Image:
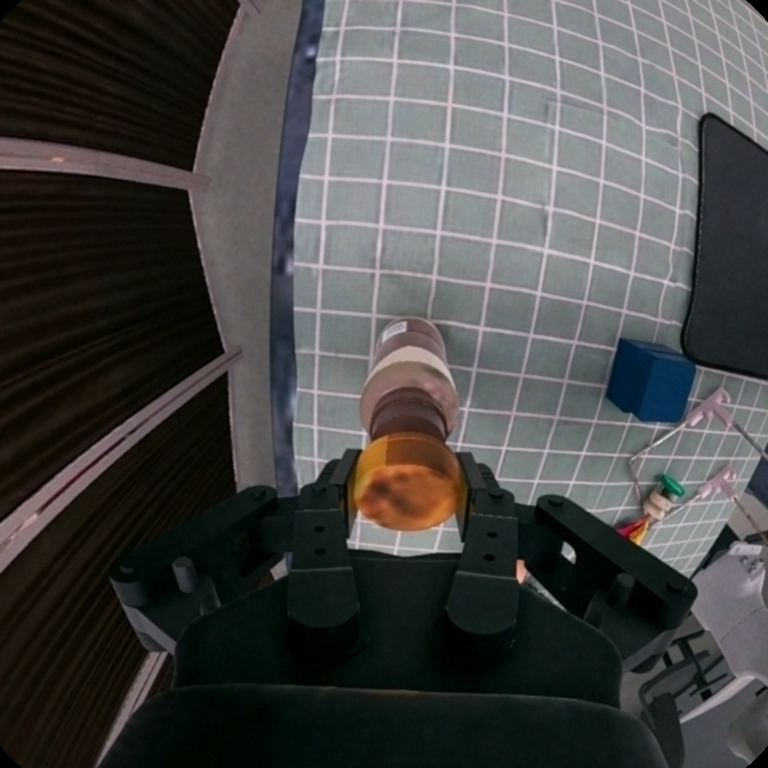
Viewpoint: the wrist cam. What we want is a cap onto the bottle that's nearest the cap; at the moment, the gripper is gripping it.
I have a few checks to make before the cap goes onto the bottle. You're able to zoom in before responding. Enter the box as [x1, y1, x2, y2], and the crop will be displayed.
[300, 400, 490, 590]
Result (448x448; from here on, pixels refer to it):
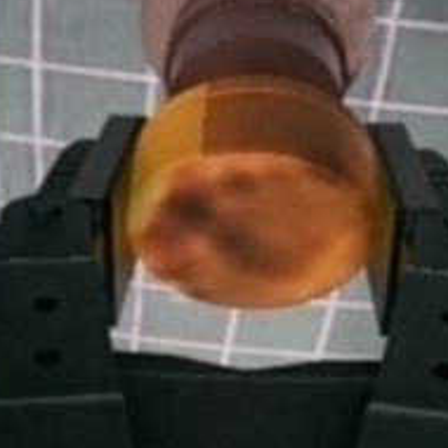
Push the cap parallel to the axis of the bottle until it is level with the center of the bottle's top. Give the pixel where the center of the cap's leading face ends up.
(255, 99)
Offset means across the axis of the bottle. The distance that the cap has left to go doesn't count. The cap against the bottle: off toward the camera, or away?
toward the camera
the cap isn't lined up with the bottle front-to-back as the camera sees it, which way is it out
forward, toward the camera
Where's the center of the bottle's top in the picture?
(254, 115)
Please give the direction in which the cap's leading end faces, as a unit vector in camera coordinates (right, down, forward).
[0.07, -0.52, 0.85]
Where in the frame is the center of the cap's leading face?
(255, 167)
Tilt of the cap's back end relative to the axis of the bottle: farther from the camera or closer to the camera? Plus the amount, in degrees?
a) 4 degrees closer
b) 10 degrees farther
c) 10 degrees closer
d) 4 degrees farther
b
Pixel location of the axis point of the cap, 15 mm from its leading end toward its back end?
(252, 235)
